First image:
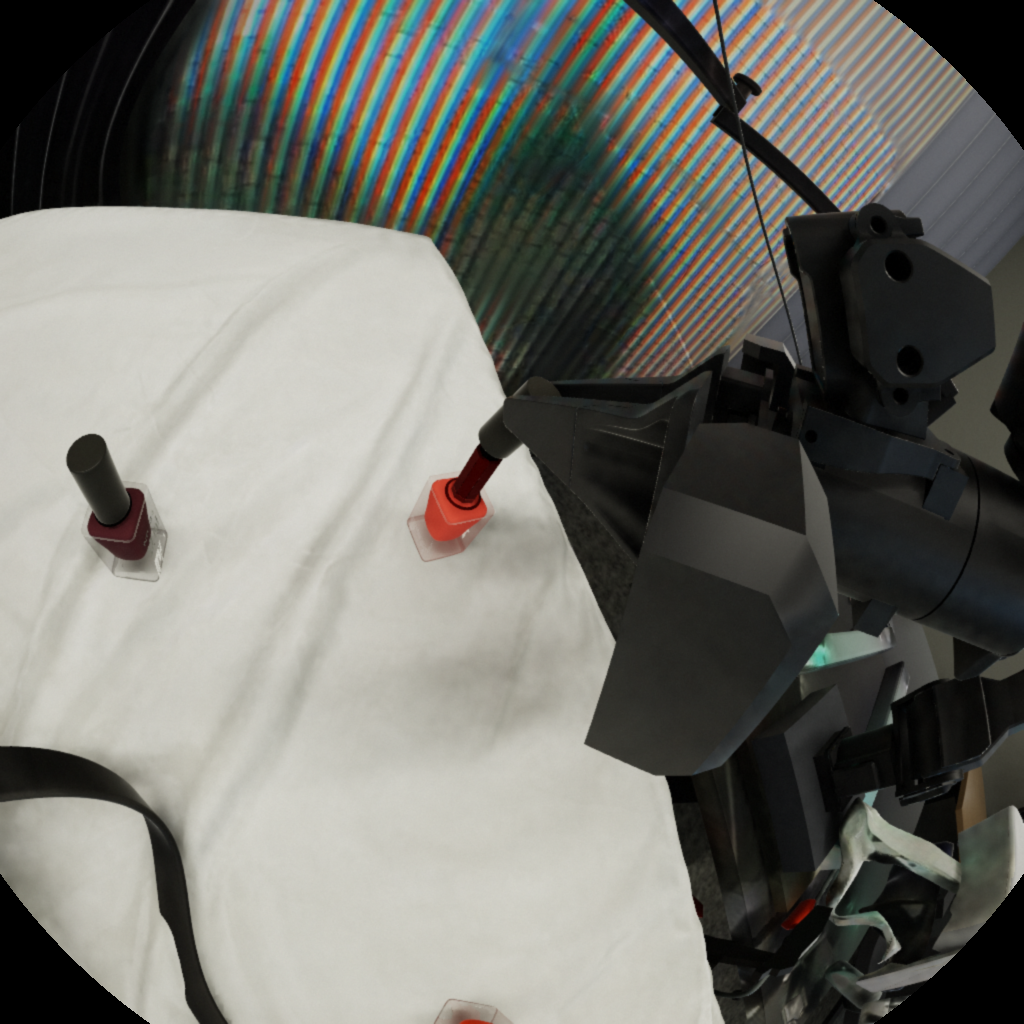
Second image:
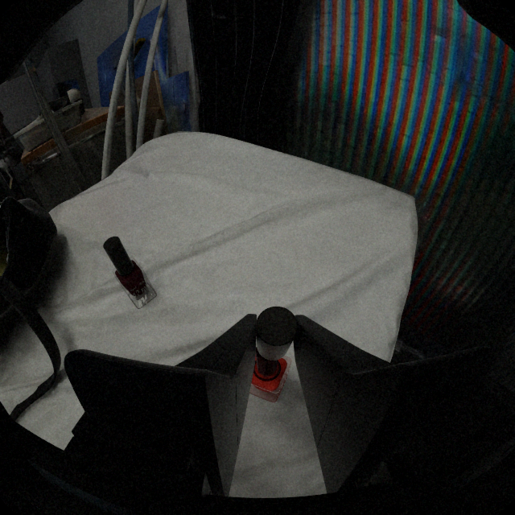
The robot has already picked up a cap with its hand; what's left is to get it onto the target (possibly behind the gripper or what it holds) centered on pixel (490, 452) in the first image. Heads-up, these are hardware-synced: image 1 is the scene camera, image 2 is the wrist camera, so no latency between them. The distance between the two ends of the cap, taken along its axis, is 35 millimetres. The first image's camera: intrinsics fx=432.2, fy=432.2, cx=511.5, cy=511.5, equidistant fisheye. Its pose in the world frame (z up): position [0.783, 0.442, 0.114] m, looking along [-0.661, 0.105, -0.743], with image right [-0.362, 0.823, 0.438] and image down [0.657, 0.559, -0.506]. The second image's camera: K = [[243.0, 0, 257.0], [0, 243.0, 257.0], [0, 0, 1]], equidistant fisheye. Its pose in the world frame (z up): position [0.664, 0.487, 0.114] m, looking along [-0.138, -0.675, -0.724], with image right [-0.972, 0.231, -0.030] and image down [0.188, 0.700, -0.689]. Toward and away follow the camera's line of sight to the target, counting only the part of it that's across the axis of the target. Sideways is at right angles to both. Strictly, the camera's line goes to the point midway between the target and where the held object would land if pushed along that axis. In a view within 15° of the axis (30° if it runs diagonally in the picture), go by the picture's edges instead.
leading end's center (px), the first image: x=495, y=441
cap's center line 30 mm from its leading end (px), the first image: x=538, y=401
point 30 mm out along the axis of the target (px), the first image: x=523, y=403
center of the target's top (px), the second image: x=266, y=350
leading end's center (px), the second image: x=272, y=345
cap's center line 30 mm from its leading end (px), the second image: x=276, y=328
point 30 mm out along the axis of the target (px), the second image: x=267, y=325
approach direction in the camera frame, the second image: [0.03, 0.69, 0.72]
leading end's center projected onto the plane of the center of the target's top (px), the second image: x=272, y=347
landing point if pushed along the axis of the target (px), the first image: x=491, y=446

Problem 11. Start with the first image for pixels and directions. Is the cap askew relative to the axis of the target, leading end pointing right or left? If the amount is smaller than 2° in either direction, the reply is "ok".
left

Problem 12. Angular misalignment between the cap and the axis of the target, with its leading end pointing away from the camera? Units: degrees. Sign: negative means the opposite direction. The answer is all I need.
1.4

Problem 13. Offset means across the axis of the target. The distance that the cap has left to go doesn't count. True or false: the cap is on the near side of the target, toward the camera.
False

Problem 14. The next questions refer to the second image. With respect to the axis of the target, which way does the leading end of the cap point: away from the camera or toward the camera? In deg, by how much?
away, 9.6°

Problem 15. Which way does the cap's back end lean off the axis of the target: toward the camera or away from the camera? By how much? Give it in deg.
toward, 9.6°
